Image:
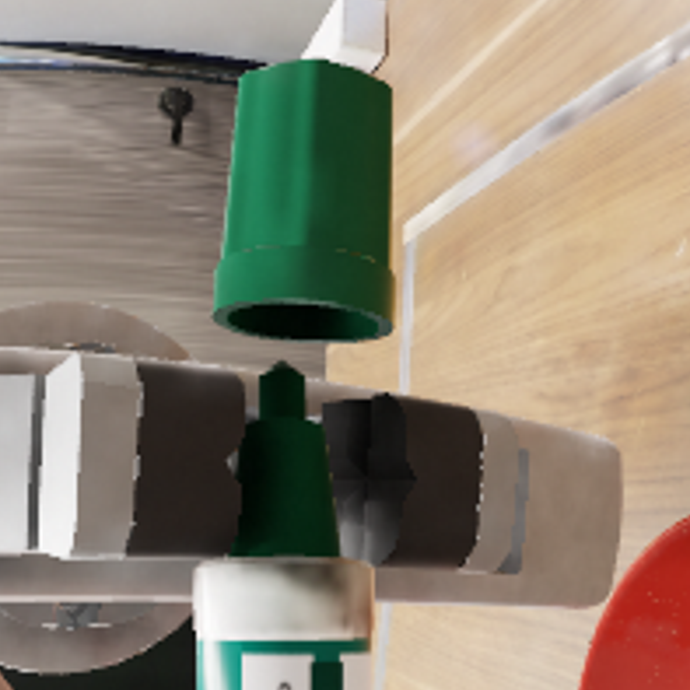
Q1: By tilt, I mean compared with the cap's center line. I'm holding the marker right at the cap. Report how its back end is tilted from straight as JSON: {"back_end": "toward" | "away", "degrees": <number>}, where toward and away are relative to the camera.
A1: {"back_end": "toward", "degrees": 7}
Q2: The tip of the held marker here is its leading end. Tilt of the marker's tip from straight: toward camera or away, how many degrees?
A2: Away, 7°
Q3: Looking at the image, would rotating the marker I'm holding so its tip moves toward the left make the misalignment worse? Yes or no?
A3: Yes
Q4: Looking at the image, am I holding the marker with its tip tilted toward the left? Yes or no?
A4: Yes
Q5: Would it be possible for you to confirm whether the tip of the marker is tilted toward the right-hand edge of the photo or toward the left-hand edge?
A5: It is tilted toward the left-hand edge.
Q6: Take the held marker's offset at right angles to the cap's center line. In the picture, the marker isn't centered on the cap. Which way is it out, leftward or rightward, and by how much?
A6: Leftward, 1.9 mm
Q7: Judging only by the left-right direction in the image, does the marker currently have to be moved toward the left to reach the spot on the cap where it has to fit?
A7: No
